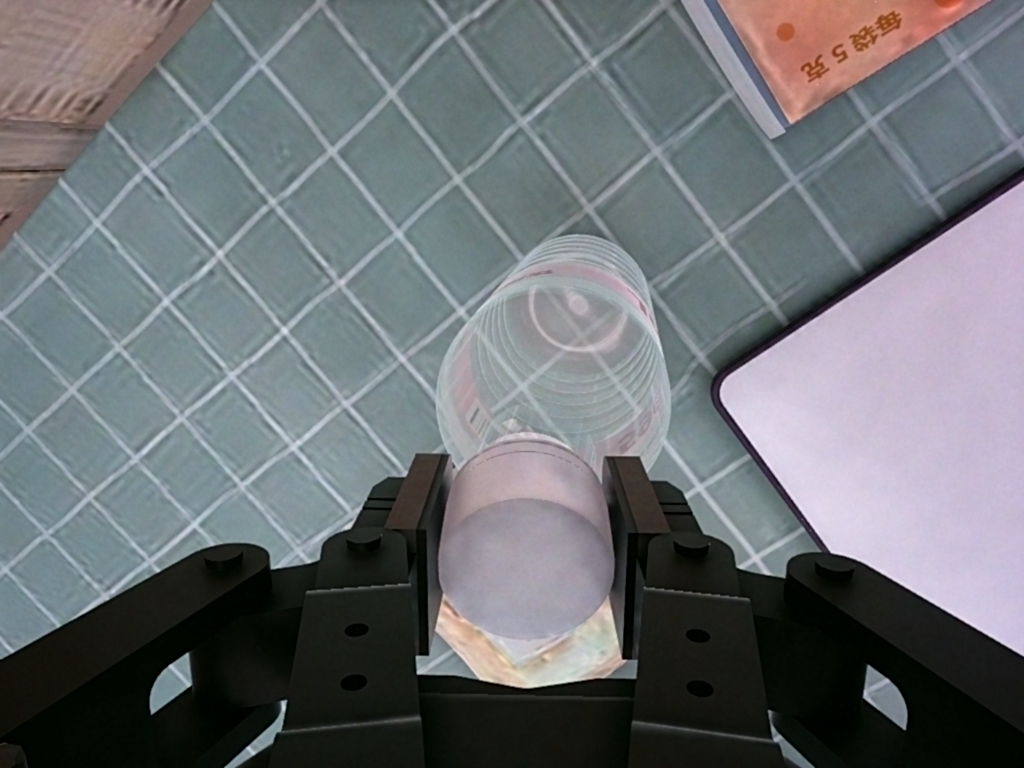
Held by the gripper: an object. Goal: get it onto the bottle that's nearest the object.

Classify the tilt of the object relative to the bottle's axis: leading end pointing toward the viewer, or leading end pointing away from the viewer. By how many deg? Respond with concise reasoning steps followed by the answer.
Leading end at (526, 506)
20 mm back along its center line: (525, 570)
If it were straight, that would be at (513, 555)
The difference has a component of 11.4 px away from the viewer
At about 5.17 px/mm, that's 11.4 / 5.17 = 2.2 mm
Its back end leans asin(2.2 / 20) = 6° that way, so its leading end points toward the viewer
=> Toward, 6 deg
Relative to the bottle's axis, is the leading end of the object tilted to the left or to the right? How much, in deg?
Left, 8 deg
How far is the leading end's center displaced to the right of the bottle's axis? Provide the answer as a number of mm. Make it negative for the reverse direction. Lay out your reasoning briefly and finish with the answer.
Leading end at (526, 506), bottle at (528, 492)
Gap along the axis ≈ 6.9 mm
Pushed straight on, it lands at (530, 492)
Its miss has a component of 1.7 px to the right
Scale that way ≈ 4.91 px/mm
Offset = 1.7 / 4.91 = 0.3 mm
=> 0.3
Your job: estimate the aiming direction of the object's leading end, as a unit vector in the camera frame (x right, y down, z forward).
[0.02, -0.41, 0.91]
